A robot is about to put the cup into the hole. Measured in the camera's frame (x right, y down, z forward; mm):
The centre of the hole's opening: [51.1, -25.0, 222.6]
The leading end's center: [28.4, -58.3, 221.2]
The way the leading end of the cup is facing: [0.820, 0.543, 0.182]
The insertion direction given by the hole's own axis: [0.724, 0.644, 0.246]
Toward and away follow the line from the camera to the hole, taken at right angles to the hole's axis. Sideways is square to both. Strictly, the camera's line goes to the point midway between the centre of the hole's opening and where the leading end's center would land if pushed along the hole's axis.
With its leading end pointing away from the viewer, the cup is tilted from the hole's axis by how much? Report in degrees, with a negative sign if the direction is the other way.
-1
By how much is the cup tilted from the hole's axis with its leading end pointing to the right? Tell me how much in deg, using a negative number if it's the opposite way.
9
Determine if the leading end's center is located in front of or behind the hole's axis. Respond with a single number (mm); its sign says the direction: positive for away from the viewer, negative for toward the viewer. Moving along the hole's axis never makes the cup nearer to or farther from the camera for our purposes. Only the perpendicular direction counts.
10.4
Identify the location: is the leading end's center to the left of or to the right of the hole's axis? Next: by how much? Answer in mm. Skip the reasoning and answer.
Right, 7.3 mm
